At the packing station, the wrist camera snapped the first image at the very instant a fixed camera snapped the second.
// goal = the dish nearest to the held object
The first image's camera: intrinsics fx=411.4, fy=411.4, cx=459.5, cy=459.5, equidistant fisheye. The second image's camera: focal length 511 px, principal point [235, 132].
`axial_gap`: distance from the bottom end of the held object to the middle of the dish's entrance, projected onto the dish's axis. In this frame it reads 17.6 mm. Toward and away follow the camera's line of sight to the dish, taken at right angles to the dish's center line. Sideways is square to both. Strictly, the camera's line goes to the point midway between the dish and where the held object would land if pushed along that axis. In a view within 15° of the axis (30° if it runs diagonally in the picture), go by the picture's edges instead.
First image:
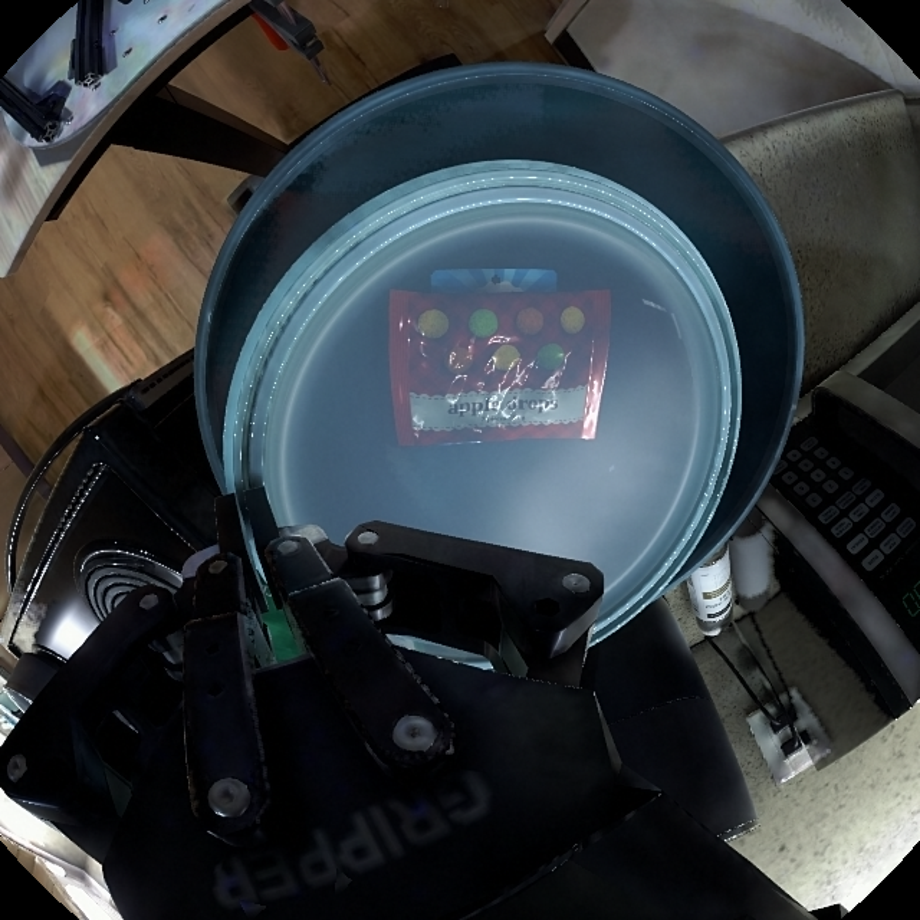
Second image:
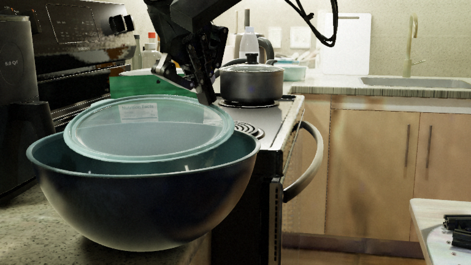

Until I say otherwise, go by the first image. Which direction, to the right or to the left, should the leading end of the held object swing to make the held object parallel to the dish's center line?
Right

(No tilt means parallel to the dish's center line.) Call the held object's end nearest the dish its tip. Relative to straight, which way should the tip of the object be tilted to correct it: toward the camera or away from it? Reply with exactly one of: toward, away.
toward

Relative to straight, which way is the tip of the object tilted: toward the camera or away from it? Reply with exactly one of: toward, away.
away

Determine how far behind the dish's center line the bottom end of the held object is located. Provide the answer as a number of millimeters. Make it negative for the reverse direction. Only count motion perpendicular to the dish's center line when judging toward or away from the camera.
3.5

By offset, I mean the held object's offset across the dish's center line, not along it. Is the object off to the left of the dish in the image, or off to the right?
It's off to the left.

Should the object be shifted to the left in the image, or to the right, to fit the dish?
It should be shifted to the right.
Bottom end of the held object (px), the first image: [526, 481]
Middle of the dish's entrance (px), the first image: [548, 435]
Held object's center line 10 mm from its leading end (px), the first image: [536, 492]
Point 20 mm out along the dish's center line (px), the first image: [562, 459]
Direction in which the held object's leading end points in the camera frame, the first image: [-0.23, -0.37, 0.90]
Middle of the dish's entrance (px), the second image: [148, 144]
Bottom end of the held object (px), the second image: [150, 129]
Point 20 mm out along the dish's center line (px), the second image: [147, 129]
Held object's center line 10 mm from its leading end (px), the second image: [150, 122]
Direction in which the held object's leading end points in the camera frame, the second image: [-0.01, 0.91, 0.41]
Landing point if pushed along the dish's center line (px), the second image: [150, 141]
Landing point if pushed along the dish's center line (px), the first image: [517, 458]

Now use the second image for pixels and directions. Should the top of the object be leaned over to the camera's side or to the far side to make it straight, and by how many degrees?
To the far side, 12 degrees.

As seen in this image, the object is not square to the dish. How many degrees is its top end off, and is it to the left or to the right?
2 degrees, to the left
